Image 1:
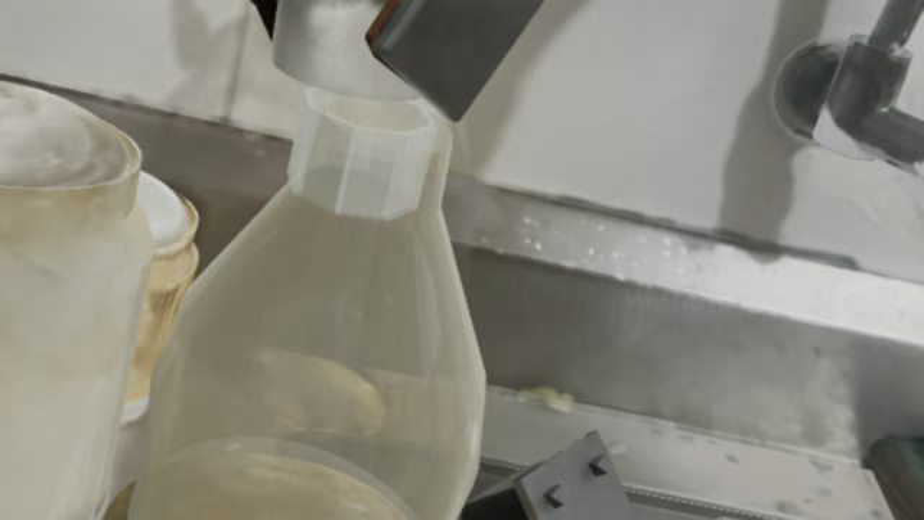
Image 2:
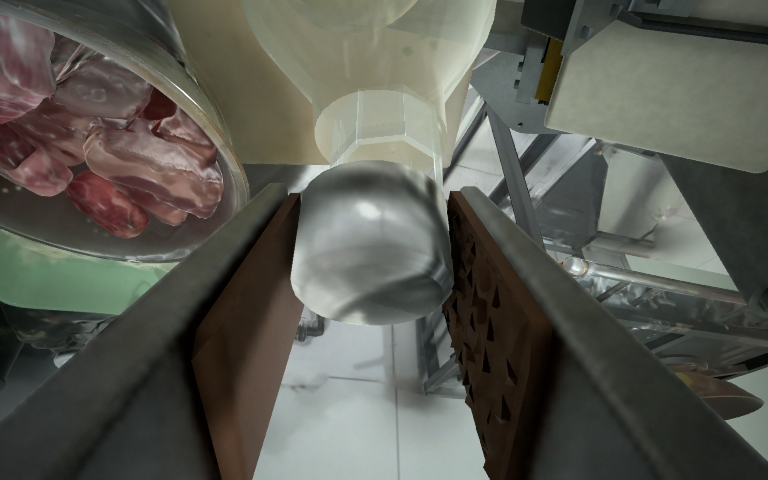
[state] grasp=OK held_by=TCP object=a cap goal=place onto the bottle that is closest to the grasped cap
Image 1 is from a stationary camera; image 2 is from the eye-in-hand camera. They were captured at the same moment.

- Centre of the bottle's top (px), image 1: (370, 107)
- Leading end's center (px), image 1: (355, 68)
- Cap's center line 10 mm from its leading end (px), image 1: (365, 13)
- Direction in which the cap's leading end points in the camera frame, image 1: [-0.20, 0.88, 0.43]
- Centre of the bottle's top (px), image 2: (388, 179)
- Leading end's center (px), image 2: (373, 210)
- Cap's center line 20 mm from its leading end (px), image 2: (372, 298)
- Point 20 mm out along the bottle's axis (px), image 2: (390, 258)
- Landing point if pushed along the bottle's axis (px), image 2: (373, 188)
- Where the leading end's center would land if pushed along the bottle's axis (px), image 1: (348, 102)
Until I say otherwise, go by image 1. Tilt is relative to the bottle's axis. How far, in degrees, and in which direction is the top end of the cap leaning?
3° to the left
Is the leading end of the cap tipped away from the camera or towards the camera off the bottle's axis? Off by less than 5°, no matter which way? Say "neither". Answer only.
neither
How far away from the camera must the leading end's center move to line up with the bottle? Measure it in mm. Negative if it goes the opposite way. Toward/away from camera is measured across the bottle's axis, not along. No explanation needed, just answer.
0.1
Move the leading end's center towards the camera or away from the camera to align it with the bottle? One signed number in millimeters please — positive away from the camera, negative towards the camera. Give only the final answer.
0.1
